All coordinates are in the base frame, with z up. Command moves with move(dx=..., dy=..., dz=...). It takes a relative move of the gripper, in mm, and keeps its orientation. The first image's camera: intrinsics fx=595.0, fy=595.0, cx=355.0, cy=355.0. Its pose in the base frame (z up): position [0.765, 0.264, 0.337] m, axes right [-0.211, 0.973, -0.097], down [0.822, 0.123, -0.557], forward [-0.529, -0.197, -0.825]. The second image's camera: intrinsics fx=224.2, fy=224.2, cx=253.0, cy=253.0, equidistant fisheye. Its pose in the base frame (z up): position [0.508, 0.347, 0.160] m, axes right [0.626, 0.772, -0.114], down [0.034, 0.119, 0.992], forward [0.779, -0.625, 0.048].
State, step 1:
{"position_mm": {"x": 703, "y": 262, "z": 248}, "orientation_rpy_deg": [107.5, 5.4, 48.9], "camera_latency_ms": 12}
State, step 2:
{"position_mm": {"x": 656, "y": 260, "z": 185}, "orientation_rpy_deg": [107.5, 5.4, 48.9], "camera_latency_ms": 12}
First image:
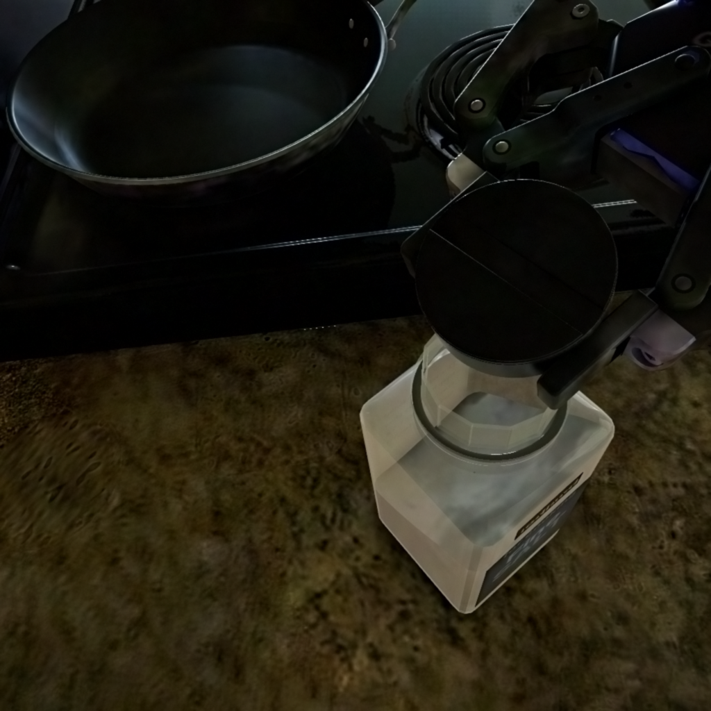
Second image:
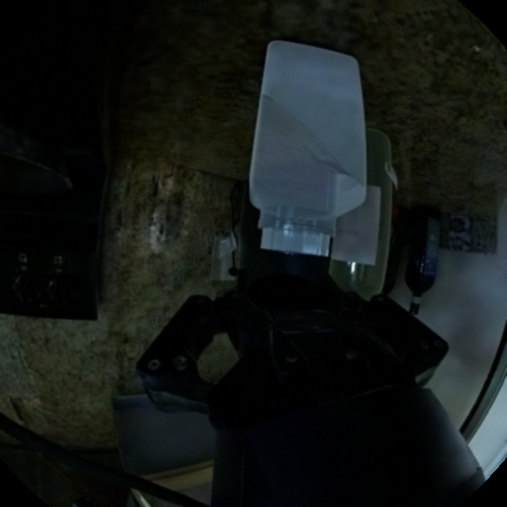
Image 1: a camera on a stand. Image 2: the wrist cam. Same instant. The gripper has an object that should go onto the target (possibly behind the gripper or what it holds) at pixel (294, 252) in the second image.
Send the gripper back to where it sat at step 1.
move(dx=47, dy=2, dz=63)
